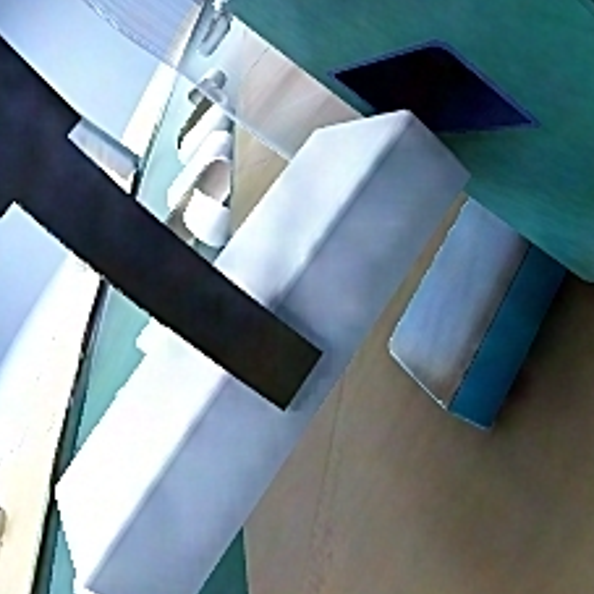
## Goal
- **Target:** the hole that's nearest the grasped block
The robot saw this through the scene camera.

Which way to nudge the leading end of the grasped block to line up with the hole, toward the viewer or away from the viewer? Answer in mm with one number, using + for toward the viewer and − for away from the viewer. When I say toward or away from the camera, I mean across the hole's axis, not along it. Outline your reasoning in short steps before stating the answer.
Leading end at (388, 145), hole at (420, 96)
Gap along the axis ≈ 8.2 mm
Pushed straight in, it lands at (406, 115)
Its miss has a component of 23.5 px away from the viewer
Scale that way ≈ 1.53 px/mm
Offset = 23.5 / 1.53 = 15.4 mm
=> 15.4
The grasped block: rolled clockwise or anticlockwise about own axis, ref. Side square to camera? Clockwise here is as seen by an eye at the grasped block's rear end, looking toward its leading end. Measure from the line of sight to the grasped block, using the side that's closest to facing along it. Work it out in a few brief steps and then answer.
Across its leading end, its midline runs from (358, 116) to (417, 174)
Square to the camera, that would run from (353, 119) to (423, 171)
So it's rolled about 20° clockwise
=> Clockwise
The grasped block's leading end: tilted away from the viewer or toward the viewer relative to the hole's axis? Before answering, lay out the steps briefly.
If it were straight, the grasped block would be seen about 75° from end-on
It's seen about 68° from end-on
Its rear end leans 75 - 68 = 7° toward the viewer, so its leading end points away from the viewer
=> Away
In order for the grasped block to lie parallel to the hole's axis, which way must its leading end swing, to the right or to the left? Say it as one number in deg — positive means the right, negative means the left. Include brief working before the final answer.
Leading end at (388, 145)
50 mm back along its center line: (252, 335)
If it were straight, that would be at (270, 347)
The difference has a component of 21.1 px to the left
At about 4.98 px/mm, that's 21.1 / 4.98 = 4.2 mm
Its rear end leans asin(4.2 / 50) = 5° that way, so its leading end points to the right
=> -5
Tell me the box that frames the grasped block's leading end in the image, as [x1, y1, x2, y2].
[316, 103, 475, 178]
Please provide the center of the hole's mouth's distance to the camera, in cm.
14.9 cm
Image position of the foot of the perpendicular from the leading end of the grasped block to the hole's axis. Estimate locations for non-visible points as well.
(400, 129)
